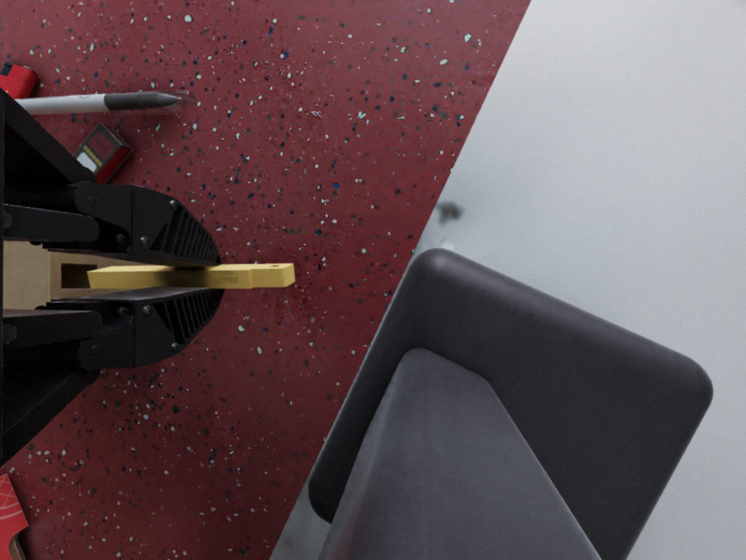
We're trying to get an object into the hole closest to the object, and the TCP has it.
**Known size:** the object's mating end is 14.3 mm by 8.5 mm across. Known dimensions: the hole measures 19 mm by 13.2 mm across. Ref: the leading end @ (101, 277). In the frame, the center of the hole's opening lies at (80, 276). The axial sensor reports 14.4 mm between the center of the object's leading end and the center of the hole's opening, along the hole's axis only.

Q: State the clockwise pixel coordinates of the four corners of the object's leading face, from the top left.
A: (85, 271), (112, 266), (115, 281), (89, 288)
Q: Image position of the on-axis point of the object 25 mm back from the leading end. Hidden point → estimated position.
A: (143, 276)
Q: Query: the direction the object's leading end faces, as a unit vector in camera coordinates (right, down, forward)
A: [-0.98, 0.01, 0.19]
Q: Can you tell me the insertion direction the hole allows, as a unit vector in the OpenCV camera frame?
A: [-0.99, 0.00, 0.14]
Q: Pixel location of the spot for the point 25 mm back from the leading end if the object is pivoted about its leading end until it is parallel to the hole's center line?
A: (145, 276)
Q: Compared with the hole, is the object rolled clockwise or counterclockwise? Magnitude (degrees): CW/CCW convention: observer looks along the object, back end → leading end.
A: 13° counterclockwise
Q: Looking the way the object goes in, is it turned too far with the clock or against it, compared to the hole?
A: Against it
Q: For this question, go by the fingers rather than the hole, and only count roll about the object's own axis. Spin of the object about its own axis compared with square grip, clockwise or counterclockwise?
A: counterclockwise
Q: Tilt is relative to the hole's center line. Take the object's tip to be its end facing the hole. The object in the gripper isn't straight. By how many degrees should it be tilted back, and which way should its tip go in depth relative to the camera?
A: 3°, tip toward the camera
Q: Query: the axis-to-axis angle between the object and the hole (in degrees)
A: 3
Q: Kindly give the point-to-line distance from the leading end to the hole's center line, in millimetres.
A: 1.7
